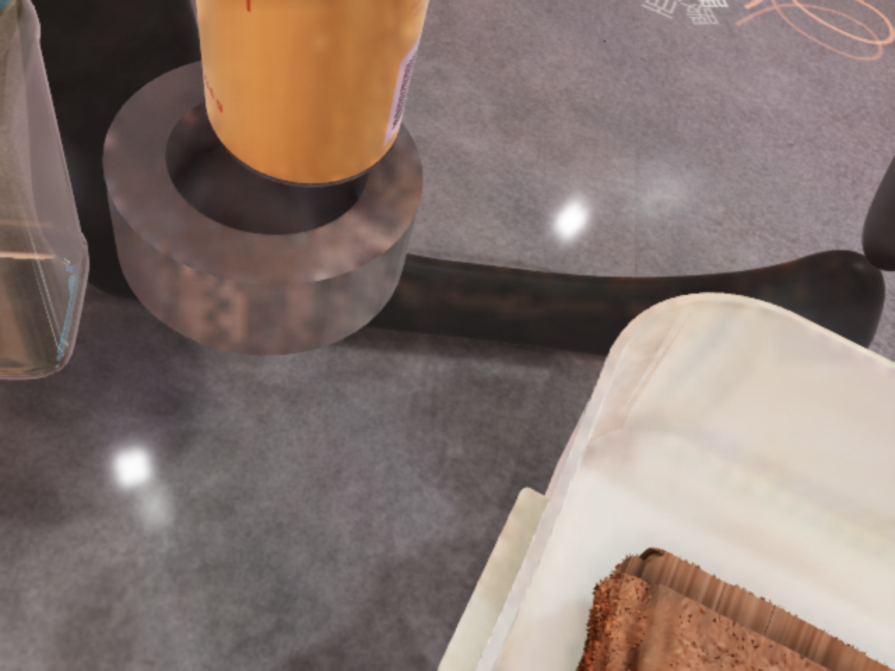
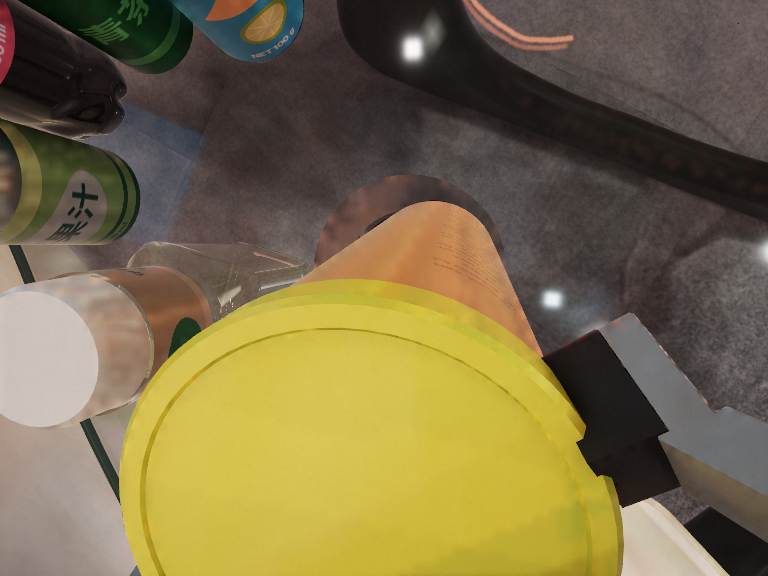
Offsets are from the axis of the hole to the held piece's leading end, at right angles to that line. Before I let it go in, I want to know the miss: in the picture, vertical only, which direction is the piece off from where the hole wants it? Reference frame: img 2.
Up
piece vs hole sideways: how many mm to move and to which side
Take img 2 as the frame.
14 mm, left
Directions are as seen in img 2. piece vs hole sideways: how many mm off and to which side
14 mm, right
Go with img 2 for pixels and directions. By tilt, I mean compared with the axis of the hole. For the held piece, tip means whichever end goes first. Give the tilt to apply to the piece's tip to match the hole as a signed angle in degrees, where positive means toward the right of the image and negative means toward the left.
-4.0°
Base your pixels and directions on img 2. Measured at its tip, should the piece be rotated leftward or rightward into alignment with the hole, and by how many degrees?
Leftward, 4.0°
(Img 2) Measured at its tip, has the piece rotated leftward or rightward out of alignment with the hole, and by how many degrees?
Rightward, 4.0°
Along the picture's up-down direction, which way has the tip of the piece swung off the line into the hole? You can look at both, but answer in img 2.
Upward
